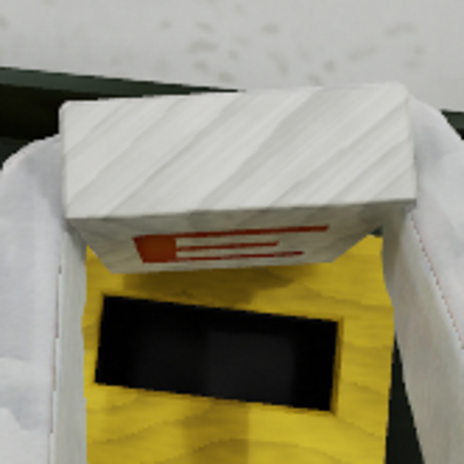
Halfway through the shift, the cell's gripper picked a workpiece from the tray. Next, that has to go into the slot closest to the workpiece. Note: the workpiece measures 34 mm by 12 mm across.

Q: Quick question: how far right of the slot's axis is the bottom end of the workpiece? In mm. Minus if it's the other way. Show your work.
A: Leading end at (219, 228), slot at (215, 352)
Gap along the axis ≈ 3.1 mm
Pushed straight in, it lands at (218, 231)
Its miss has a component of 4.7 px right
Scale that way ≈ 6.64 px/mm
Offset = 4.7 / 6.64 = 0.7 mm
=> 0.7
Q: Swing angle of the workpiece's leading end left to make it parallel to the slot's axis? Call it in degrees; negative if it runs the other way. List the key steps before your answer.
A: Leading end at (219, 228)
50 mm back along its center line: (233, 162)
If it were straight, that would be at (228, 157)
The difference has a component of 4.7 px right
At about 9.84 px/mm, that's 4.7 / 9.84 = 0.5 mm
Its top leans asin(0.5 / 50) = 1° that way, so its leading end points left
=> -1
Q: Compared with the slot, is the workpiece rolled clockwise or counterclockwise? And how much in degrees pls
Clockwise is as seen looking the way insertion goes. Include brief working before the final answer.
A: Across its leading end, its midline runs from (105, 234) to (333, 222)
Matched to the slot, that would run from (106, 216) to (333, 241)
So it's rolled about 9° counterclockwise
=> Counterclockwise, 9°
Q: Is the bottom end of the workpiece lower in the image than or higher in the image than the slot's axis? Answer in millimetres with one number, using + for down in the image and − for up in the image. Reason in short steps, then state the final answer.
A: Leading end at (219, 228), slot at (215, 352)
Gap along the axis ≈ 3.1 mm
Pushed straight in, it lands at (218, 231)
Its miss has a component of 120.4 px up in the image
Scale that way ≈ 6.62 px/mm
Offset = 120.4 / 6.62 = 18.2 mm
=> -18.2
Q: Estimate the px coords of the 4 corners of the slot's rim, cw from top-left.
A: (101, 291), (341, 317), (333, 415), (89, 386)
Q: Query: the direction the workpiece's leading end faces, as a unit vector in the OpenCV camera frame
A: [0.05, 0.15, 0.99]
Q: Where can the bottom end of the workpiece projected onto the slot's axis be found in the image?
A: (215, 351)
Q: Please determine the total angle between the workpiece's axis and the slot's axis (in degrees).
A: 1°
